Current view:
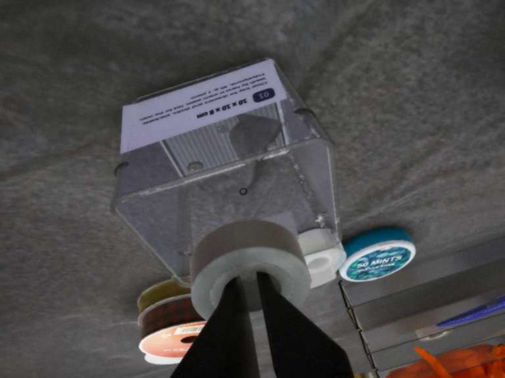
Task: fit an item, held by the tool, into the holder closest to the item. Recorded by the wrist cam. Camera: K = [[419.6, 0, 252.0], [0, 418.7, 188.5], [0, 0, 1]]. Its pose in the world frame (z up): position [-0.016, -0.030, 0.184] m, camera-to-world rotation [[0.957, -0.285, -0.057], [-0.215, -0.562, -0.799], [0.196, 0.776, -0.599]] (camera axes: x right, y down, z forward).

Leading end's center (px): [246, 262]
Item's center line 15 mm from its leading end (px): [251, 286]
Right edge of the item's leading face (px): [301, 250]
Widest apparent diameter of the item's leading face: 112 px
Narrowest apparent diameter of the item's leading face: 79 px
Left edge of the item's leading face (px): [191, 273]
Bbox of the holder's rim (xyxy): [108, 138, 339, 288]
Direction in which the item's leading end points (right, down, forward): [-0.14, -0.58, 0.80]
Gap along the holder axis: 19 mm
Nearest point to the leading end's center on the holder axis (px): [250, 261]
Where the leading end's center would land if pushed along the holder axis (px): [239, 228]
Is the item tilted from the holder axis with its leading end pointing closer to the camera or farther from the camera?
Farther
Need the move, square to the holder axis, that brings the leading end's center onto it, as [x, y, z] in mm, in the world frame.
[1.9, -0.6, 0.0]
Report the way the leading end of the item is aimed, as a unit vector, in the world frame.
[-0.02, -0.29, -0.96]
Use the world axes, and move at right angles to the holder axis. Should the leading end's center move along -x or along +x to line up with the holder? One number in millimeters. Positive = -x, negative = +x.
-2
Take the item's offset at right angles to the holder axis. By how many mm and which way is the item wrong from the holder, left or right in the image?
2 mm left
